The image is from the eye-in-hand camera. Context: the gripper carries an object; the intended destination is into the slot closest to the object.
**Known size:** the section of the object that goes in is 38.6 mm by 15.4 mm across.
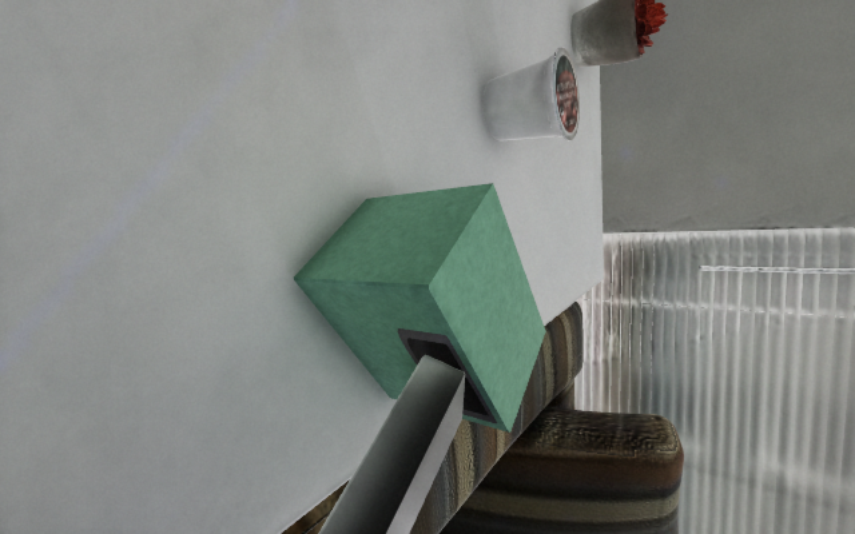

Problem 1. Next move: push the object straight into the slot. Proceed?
No. Roll the object 24° anticlockwise, as seen from its rear end. Then guide it straight in.

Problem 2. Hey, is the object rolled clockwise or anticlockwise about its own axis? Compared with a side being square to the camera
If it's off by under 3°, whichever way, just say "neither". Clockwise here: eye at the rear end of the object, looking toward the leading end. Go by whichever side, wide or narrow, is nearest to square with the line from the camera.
Anticlockwise
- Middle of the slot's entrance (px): [447, 378]
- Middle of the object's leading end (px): [443, 386]
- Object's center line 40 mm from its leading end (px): [378, 510]
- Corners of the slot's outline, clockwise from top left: [401, 336], [446, 344], [489, 416], [448, 405]
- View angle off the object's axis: 70°
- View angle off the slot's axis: 67°
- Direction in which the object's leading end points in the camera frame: [0.47, -0.69, 0.55]
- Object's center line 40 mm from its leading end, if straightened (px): [381, 512]
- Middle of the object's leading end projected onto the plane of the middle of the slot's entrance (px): [447, 378]
